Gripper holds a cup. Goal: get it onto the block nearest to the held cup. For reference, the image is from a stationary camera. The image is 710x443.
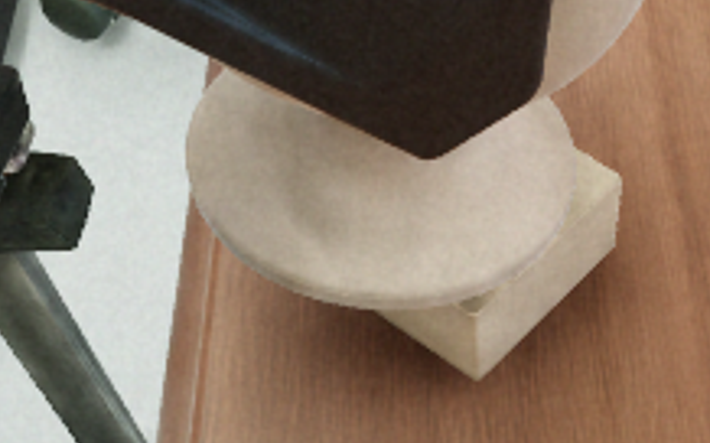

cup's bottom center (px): (391, 167)
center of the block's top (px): (461, 181)
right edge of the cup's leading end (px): (570, 170)
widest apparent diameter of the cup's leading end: 382 px
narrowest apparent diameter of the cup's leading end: 270 px
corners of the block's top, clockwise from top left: (281, 187), (450, 65), (627, 176), (474, 318)
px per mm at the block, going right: 8.4
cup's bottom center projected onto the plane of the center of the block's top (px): (395, 205)
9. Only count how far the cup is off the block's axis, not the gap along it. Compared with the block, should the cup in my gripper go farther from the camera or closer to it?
It should go farther from the camera.
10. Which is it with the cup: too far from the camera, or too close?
Too close to the camera, 3 mm.
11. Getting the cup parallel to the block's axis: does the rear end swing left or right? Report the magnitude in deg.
left, 5°
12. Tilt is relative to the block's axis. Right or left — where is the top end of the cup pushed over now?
It is pushed over to the right.
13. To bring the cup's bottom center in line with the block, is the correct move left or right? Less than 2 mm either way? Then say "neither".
right
